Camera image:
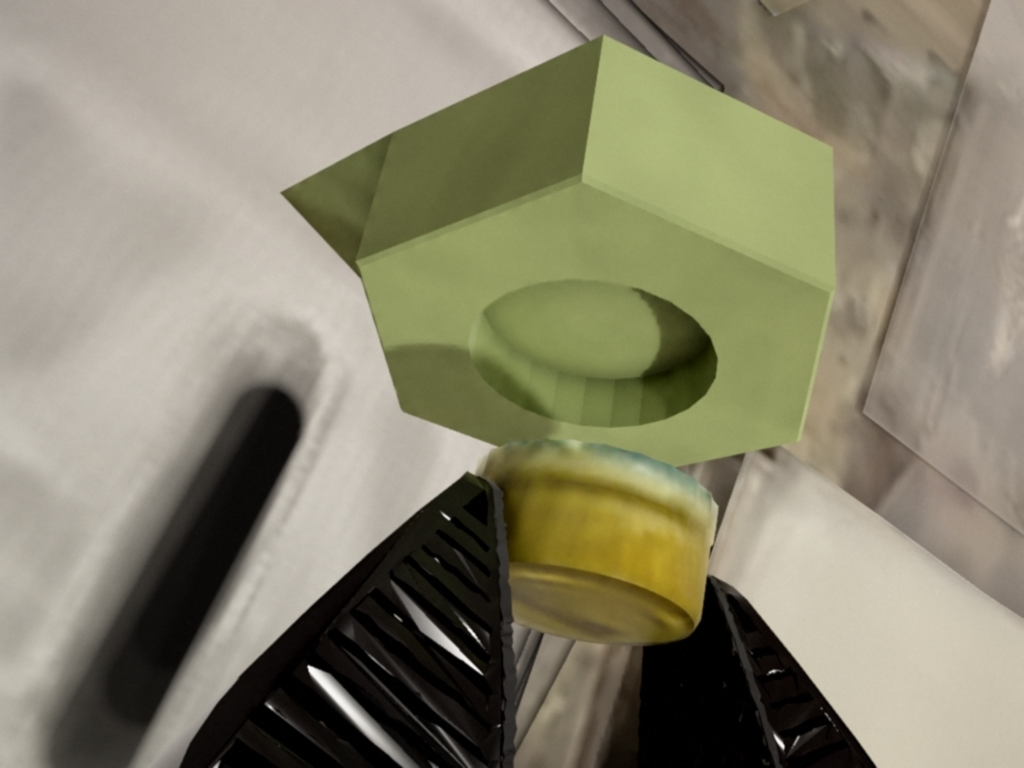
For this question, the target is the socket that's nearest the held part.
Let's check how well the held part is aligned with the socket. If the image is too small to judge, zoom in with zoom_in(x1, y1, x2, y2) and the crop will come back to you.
zoom_in(404, 130, 1024, 750)
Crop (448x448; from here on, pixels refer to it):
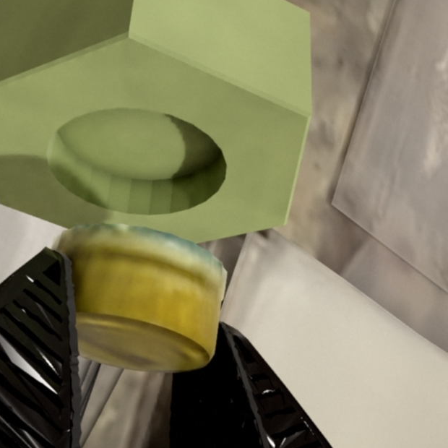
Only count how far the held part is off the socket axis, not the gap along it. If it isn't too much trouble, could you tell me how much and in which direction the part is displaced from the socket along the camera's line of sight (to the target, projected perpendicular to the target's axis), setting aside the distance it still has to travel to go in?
3.9 mm toward the camera
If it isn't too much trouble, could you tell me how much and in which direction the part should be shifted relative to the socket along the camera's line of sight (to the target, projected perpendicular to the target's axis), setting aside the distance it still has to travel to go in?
3.9 mm away from the camera
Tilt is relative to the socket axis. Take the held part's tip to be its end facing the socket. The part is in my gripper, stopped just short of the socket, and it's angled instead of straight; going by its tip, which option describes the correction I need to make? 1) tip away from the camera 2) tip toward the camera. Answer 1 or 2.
1
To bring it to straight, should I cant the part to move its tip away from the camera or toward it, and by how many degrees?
Tip away from the camera, 6.7°
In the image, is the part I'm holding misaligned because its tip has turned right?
Yes
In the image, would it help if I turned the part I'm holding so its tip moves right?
No
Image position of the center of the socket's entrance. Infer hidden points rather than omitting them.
(135, 166)
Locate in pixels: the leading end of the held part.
(137, 263)
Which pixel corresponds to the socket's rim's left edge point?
(46, 155)
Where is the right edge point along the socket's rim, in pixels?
(225, 177)
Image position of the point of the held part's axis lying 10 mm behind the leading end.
(126, 322)
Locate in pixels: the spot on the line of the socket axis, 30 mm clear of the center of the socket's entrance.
(115, 319)
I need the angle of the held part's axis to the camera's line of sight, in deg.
67.9
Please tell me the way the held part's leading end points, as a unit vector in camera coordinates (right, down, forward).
[0.20, -0.87, 0.45]
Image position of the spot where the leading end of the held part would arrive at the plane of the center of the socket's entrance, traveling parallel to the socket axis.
(150, 154)
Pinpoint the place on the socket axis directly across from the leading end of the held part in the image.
(121, 272)
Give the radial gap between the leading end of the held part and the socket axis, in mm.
4.6
